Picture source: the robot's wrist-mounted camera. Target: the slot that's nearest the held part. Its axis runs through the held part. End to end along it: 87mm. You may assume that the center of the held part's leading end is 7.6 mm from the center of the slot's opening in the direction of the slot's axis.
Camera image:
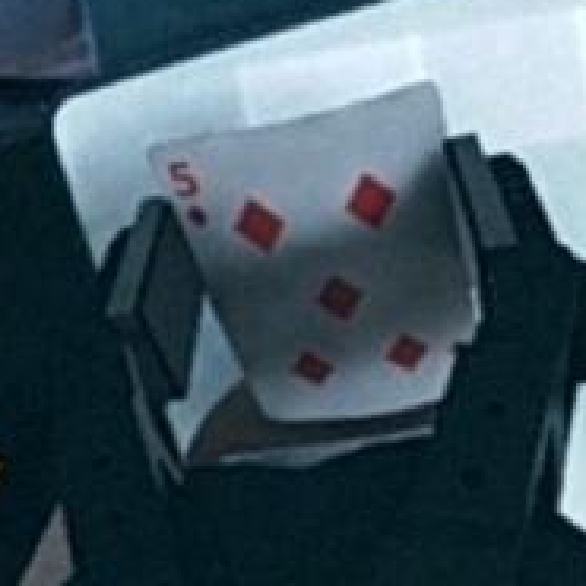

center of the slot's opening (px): (353, 454)
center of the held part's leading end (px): (375, 410)
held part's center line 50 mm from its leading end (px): (332, 267)
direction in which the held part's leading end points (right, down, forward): [0.22, 0.84, 0.49]
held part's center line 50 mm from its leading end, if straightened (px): (331, 257)
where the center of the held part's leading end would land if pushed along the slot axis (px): (381, 428)
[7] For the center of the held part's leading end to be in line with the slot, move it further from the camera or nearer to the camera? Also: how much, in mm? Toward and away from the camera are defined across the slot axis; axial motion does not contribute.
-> nearer, 5.6 mm
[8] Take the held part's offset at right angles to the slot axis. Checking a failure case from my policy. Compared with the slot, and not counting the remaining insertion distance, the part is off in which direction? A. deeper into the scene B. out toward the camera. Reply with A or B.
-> A
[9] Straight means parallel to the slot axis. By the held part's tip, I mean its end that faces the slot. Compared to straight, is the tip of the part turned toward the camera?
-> No
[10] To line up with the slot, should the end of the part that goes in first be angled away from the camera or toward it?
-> toward
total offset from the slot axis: 10.3 mm
